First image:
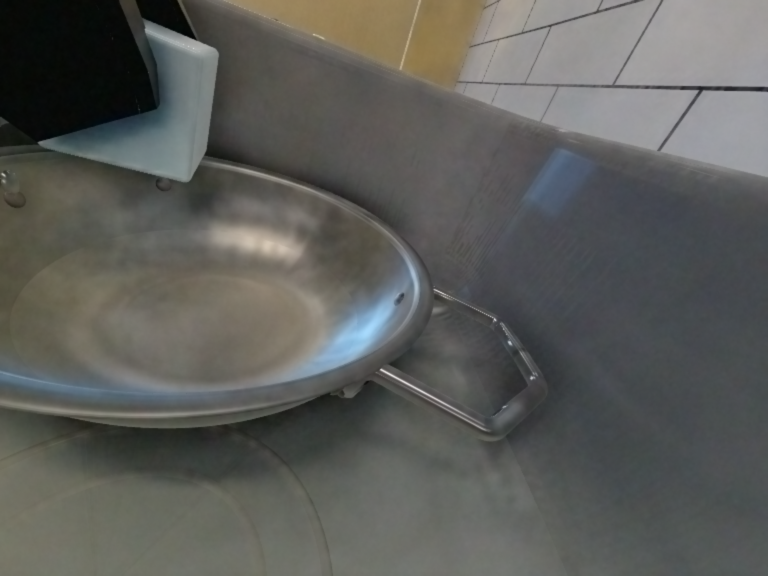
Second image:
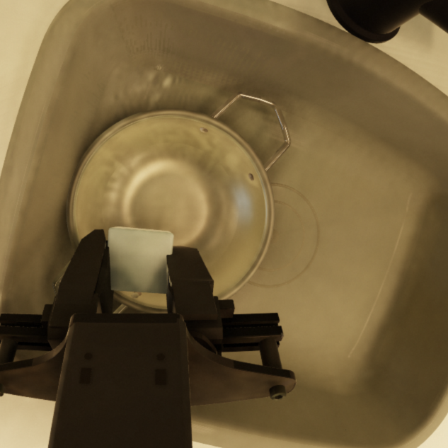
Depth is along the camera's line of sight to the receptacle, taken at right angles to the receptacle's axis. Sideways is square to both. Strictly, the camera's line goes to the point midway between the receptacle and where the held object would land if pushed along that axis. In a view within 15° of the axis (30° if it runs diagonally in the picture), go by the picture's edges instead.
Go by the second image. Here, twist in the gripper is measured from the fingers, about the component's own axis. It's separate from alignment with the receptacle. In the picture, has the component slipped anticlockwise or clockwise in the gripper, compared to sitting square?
clockwise

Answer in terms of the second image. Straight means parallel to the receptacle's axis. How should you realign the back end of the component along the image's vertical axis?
Tilt it down

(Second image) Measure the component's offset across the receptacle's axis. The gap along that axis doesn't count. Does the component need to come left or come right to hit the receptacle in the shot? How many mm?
Right, 12.7 mm

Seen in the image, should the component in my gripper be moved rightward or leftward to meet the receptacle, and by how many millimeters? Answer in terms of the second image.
Rightward, 12.7 mm

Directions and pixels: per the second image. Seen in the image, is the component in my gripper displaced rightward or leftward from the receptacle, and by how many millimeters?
Leftward, 12.7 mm

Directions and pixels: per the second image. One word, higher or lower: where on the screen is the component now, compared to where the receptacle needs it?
lower

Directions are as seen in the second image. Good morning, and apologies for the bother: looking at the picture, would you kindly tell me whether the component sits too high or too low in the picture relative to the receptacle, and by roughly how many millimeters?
Too low, by 17.8 mm
